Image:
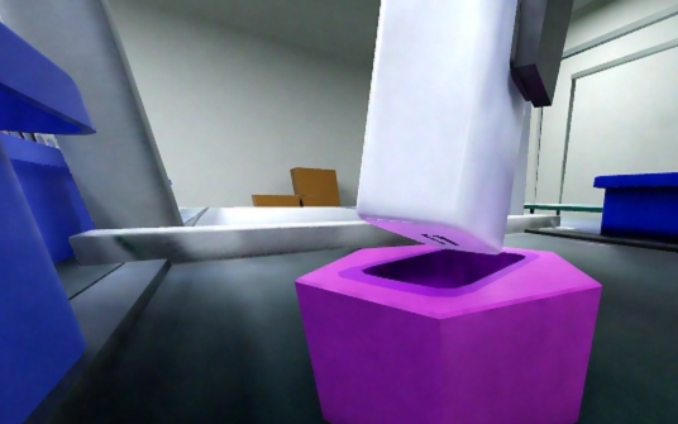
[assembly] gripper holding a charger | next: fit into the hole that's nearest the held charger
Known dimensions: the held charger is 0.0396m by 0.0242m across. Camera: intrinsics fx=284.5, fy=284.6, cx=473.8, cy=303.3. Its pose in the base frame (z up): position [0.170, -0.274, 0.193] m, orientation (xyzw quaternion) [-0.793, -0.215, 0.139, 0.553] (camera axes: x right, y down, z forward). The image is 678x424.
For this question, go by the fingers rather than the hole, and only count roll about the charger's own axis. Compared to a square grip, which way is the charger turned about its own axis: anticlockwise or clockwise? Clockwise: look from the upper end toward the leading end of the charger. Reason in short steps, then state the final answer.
Across its leading end, its midline runs from (400, 235) to (488, 246)
Square in the fingers, that would run from (404, 237) to (486, 245)
So it's rolled about 8° anticlockwise
So: Anticlockwise
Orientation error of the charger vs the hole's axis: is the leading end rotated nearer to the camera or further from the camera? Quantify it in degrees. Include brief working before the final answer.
If it were straight, the charger would be seen about 82° from end-on
It's seen about 97° from end-on
Its upper end leans 97 - 82 = 15° further from the camera, so its leading end points nearer to the camera
So: Nearer, 15 degrees
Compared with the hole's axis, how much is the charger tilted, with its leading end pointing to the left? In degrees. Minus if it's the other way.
+9
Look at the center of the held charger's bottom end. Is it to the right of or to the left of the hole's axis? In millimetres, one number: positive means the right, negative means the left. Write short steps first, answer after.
Leading end at (442, 240), hole at (454, 262)
Gap along the axis ≈ 6.4 mm
Pushed straight in, it lands at (442, 266)
Its miss has a component of 11.8 px to the left
Scale that way ≈ 3.8 px/mm
Offset = 11.8 / 3.8 = 3.1 mm
So: -3.1
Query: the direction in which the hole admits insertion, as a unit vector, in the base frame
[0.00, 0.00, -1.00]
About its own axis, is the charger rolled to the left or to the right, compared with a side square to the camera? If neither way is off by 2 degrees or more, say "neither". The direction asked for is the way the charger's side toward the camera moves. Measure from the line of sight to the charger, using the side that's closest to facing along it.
Left
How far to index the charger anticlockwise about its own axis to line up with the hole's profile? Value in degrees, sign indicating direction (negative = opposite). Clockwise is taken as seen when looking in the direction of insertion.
-11
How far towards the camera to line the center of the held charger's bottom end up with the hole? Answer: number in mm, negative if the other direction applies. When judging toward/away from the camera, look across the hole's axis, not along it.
-4.8
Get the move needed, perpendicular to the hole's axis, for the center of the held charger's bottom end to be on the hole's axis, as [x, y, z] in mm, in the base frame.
[-0.2, 5.7, 0.0]
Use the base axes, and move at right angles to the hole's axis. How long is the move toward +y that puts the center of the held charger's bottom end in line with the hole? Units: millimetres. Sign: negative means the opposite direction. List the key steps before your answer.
Move to the right ≈ 3.1 mm, along [0.82, 0.57, 0.00]
Move further from the camera ≈ 4.8 mm, along [-0.57, 0.82, 0.00]
y: 3.1 × 0.57 + 4.8 × 0.82 = 5.7 mm
So: +5.7
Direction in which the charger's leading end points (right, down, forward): [-0.16, 0.98, 0.08]
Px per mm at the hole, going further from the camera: 0.8
